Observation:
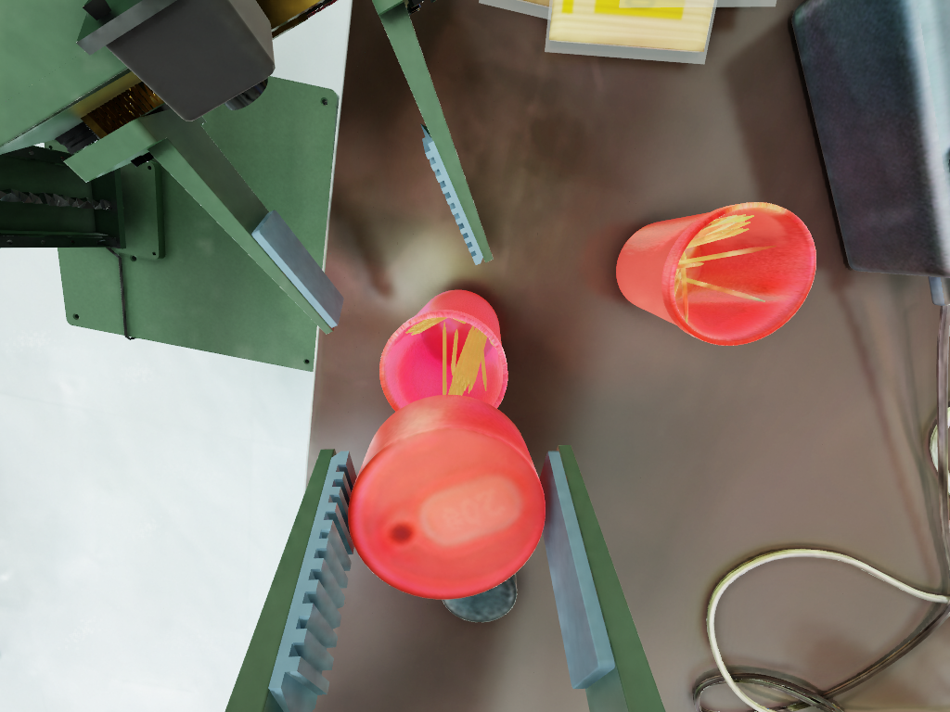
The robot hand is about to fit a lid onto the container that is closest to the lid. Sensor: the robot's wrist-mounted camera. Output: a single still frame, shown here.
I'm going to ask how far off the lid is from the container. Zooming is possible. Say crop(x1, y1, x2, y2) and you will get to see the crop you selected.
crop(250, 170, 680, 600)
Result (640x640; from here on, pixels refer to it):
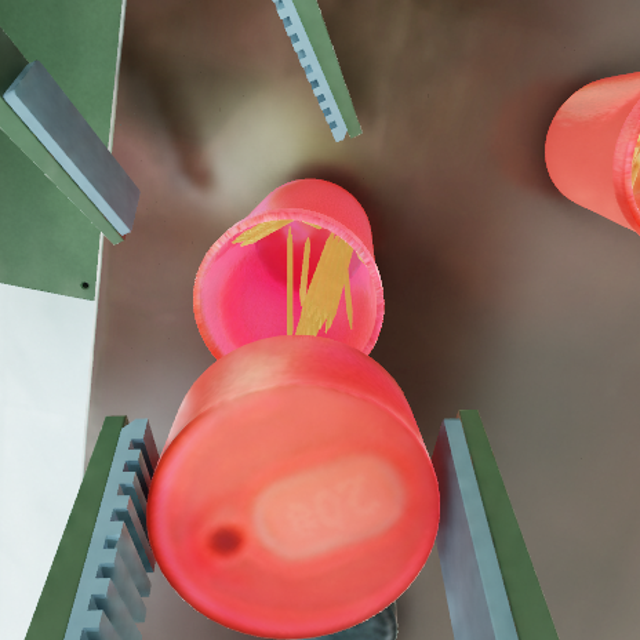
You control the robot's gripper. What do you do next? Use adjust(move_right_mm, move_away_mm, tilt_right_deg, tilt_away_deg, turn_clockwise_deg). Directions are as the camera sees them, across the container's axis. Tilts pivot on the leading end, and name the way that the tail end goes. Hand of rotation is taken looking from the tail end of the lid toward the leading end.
adjust(-9.3, -19.7, -5, 5, 0)
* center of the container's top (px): (287, 307)
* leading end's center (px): (295, 450)
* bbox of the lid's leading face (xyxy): [171, 334, 416, 555]
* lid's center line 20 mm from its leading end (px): (295, 511)
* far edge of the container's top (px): (268, 391)
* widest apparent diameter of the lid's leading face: 245 px
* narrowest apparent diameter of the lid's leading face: 219 px
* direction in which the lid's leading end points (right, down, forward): [-0.07, -0.23, 0.97]
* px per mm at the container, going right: 4.0
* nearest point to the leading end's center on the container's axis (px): (271, 356)
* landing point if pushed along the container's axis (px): (307, 385)
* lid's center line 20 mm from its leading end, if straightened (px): (284, 517)
